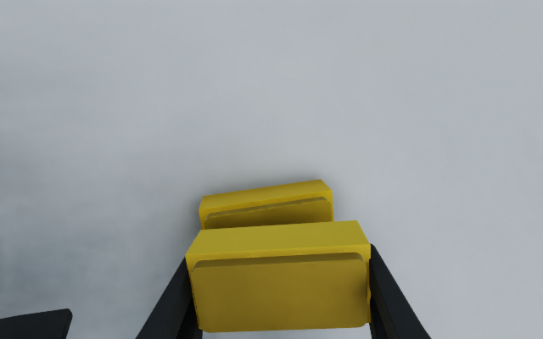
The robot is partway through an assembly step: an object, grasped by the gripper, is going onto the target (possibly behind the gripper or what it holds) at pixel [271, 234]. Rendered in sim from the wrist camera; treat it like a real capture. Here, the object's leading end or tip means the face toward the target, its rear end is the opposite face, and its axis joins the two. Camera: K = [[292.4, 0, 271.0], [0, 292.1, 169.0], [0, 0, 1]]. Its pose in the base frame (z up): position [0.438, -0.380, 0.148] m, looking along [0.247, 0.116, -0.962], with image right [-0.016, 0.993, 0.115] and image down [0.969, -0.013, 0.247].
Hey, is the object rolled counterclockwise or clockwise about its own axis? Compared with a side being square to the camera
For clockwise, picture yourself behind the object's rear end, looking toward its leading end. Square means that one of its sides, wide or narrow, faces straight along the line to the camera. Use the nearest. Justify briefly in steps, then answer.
Across its leading end, its midline runs from [206, 263] to [358, 255]
Square to the camera, that would run from [205, 255] to [357, 263]
So it's rolled about 7° counterclockwise
Answer: counterclockwise
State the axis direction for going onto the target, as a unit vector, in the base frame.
[0.00, 0.00, -1.00]
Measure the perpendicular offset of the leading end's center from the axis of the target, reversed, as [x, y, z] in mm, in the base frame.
[-3.1, -2.0, 0.0]
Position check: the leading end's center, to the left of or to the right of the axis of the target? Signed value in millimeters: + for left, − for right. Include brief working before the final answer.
Leading end at [280, 259], target at [271, 234]
Gap along the axis ≈ 16.3 mm
Pushed straight on, it lands at [275, 240]
Its miss has a component of 2.6 px right
Scale that way ≈ 2.14 px/mm
Offset = 2.6 / 2.14 = 1.2 mm
Answer: -1.2
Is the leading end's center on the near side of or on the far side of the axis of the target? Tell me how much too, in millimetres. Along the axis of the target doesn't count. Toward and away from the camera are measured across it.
far side, 3.5 mm
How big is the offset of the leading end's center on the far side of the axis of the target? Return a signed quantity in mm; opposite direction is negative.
3.5
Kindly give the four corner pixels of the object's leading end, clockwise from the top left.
[200, 229], [357, 219], [358, 288], [211, 295]
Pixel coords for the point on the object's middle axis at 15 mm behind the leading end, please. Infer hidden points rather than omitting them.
[279, 282]
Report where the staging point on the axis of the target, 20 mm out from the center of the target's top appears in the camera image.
[277, 257]
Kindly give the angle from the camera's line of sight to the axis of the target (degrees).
28°
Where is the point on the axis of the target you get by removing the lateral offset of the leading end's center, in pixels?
[275, 252]
